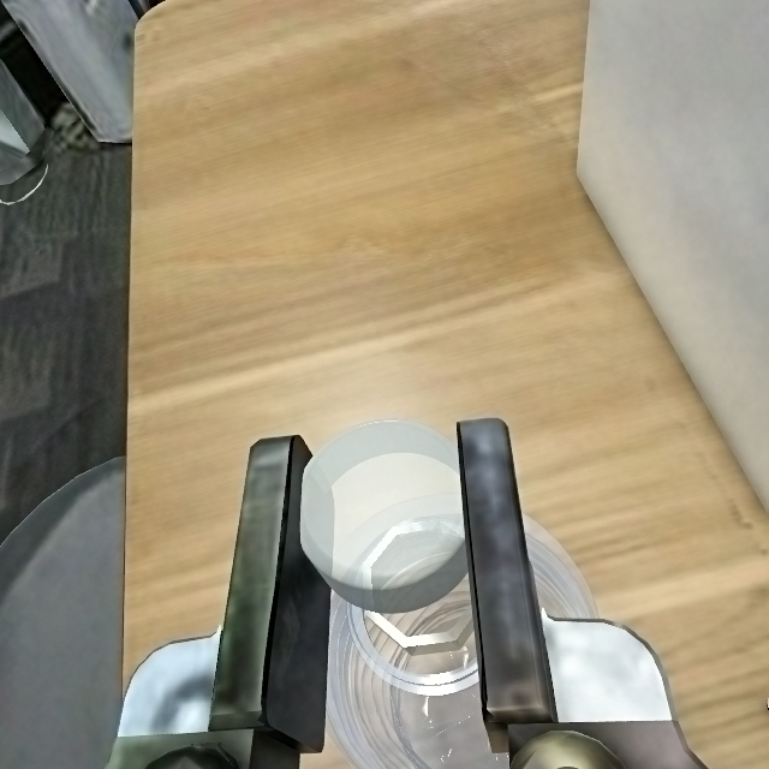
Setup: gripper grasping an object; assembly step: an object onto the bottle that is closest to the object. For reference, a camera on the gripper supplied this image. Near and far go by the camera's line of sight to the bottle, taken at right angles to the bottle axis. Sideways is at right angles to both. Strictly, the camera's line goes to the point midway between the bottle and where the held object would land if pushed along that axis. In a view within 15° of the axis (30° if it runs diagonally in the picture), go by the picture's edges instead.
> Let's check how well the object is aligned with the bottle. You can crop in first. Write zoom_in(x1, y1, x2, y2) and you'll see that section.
zoom_in(200, 409, 560, 769)
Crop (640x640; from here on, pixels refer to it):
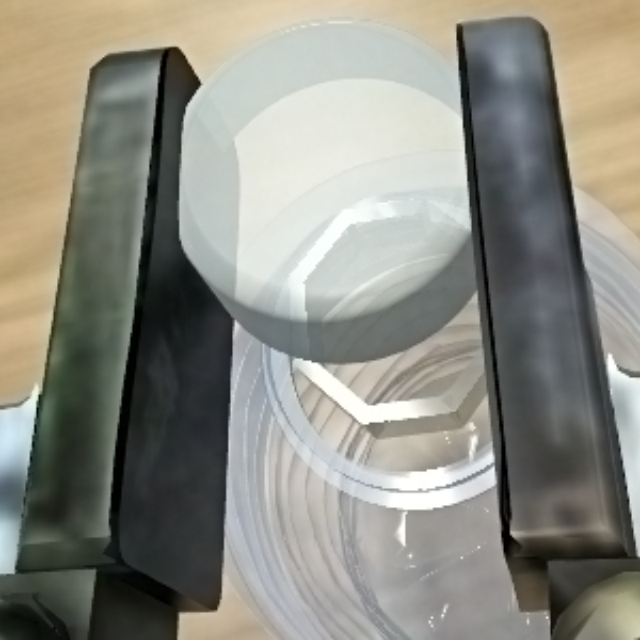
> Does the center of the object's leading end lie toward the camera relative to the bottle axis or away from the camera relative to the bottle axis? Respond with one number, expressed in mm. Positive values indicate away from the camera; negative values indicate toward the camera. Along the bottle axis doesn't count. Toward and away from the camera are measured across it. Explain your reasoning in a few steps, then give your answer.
Bottom at [347, 210], bottle at [395, 305]
Gap along the axis ≈ 10.6 mm
Pushed straight on, it lands at [367, 249]
Its miss has a component of 63.2 px away from the camera
Scale that way ≈ 10.97 px/mm
Offset = 63.2 / 10.97 = 5.8 mm
Answer: 5.8
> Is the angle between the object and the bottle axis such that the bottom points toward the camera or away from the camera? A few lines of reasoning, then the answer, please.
If it were straight, the object would be seen about 22° from end-on
It's seen about 26° from end-on
Its rear end leans 26 - 22 = 4° away from the camera, so its bottom points toward the camera
Answer: toward
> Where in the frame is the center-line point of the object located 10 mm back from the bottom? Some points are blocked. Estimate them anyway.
[325, 156]
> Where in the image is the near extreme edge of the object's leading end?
[415, 345]
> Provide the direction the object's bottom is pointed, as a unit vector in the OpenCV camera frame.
[0.18, 0.59, 0.79]
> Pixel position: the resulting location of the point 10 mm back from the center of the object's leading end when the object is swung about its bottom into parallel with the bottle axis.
[325, 166]
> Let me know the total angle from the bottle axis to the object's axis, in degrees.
5°
